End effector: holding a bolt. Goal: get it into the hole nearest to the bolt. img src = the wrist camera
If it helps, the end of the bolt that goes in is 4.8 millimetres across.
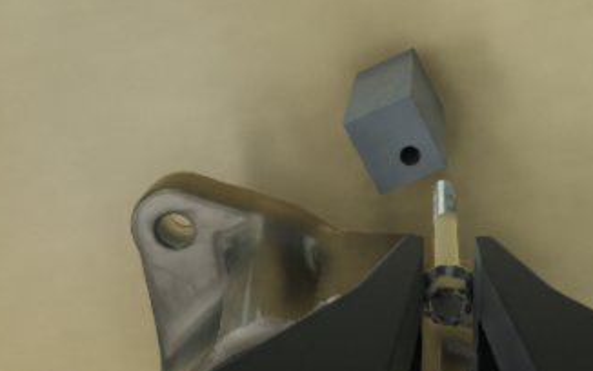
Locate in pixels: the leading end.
(444, 188)

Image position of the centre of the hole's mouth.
(410, 155)

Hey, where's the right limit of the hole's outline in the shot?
(420, 155)

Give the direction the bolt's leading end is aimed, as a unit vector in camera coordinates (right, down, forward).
[-0.01, -0.21, 0.98]

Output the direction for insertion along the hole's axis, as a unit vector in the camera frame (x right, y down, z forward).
[-0.02, -0.32, 0.95]

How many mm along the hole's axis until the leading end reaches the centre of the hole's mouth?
27.1 mm

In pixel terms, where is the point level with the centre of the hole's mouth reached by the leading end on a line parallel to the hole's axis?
(442, 146)

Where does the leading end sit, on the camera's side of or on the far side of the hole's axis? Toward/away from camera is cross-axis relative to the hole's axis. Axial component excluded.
camera's side

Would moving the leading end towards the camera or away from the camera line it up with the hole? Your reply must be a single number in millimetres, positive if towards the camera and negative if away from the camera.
-2.7

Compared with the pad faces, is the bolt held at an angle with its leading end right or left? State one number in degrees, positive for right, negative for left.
0

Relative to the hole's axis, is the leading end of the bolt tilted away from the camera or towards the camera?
away

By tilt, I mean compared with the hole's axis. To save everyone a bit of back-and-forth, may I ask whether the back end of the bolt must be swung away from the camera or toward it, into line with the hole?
Away
